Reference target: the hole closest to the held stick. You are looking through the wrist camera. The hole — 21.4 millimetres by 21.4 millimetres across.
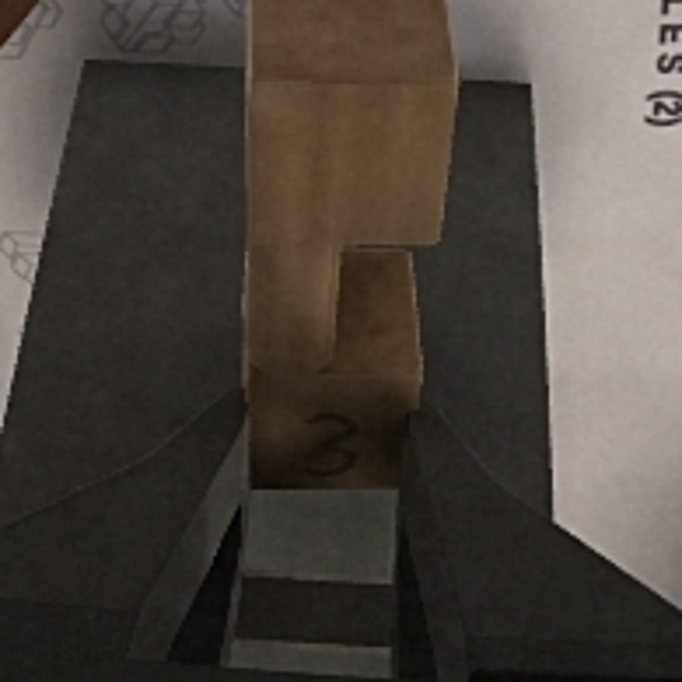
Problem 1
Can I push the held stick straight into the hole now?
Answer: No. Twist the held stick 5° clockwise, as seen from its rear end. Then guide it straight in.
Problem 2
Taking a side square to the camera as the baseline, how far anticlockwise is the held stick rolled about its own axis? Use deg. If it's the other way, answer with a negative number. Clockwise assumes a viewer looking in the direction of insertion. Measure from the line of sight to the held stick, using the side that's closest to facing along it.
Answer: 5
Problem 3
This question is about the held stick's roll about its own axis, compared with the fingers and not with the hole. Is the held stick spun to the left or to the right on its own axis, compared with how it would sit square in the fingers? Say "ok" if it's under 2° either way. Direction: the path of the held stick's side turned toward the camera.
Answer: right
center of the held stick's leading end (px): (323, 429)
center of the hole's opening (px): (315, 500)
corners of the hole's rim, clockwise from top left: (236, 426), (404, 436), (400, 577), (221, 566)
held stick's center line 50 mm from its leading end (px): (344, 111)
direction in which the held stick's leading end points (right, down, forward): [0.00, 0.74, 0.67]
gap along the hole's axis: 15 mm
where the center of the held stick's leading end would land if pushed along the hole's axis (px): (318, 502)
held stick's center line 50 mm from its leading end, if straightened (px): (340, 111)
